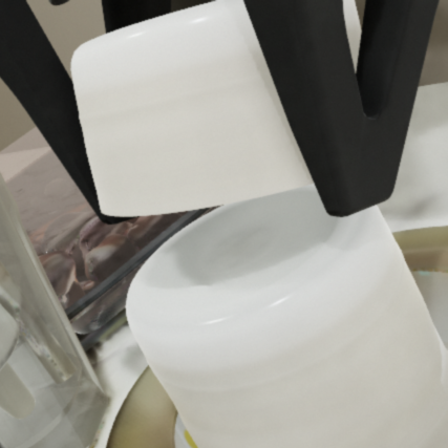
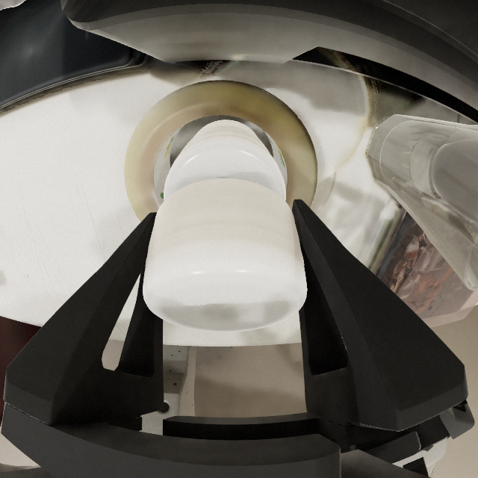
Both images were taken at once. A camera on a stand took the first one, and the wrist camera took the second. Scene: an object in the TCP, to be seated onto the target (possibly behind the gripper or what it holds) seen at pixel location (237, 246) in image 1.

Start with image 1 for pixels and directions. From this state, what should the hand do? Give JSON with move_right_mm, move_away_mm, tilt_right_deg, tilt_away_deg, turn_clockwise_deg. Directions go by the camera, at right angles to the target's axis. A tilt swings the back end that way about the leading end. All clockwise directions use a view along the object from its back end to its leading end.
{"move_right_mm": -5.3, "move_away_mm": -4.2, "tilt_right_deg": -15, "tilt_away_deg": -12, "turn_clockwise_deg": 0}
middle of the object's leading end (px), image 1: [235, 179]
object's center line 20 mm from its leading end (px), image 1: [214, 77]
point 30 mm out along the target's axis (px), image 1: [169, 113]
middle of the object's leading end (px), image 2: [224, 233]
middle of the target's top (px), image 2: [224, 204]
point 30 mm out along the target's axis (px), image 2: [224, 248]
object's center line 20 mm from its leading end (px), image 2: [224, 280]
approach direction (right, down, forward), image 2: [-0.05, -0.56, 0.83]
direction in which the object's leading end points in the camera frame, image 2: [-0.04, -0.80, 0.60]
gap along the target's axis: 11.1 mm
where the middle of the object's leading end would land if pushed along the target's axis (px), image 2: [224, 219]
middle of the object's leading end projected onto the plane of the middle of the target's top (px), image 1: [258, 226]
